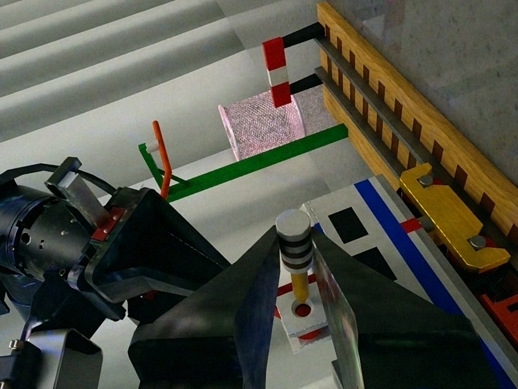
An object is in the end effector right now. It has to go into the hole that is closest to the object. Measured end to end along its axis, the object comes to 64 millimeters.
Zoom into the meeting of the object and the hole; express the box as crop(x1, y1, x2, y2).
crop(250, 240, 350, 340)
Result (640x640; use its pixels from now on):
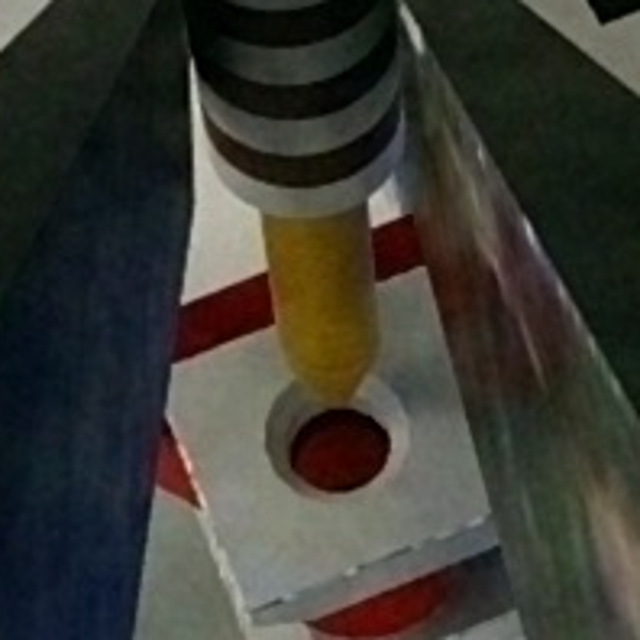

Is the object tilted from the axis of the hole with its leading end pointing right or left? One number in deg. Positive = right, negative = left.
-1

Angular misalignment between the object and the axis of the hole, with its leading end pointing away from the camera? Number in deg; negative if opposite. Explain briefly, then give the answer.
Leading end at [335, 389]
50 mm back along its center line: [290, 11]
If it were straight, that would be at [280, 47]
The difference has a component of 34.5 px away from the camera
At about 12.73 px/mm, that's 34.5 / 12.73 = 2.7 mm
Its tail end leans asin(2.7 / 50) = 3° that way, so its leading end points towards the camera
Final answer: -3

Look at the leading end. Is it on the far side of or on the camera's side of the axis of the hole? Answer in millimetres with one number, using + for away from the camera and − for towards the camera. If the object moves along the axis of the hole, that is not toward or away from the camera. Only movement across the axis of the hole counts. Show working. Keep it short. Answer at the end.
Leading end at [335, 389], hole at [335, 435]
Gap along the axis ≈ 2.6 mm
Pushed straight in, it lands at [338, 403]
Its miss has a component of 30.8 px away from the camera
Scale that way ≈ 11.69 px/mm
Offset = 30.8 / 11.69 = 2.6 mm
Final answer: 2.6

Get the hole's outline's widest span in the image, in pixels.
127

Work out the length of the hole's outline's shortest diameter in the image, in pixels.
117

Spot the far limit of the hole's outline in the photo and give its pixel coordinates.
[325, 377]

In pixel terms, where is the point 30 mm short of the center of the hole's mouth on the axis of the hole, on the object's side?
[304, 251]

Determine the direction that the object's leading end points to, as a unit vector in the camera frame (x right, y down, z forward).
[0.13, 0.68, 0.72]
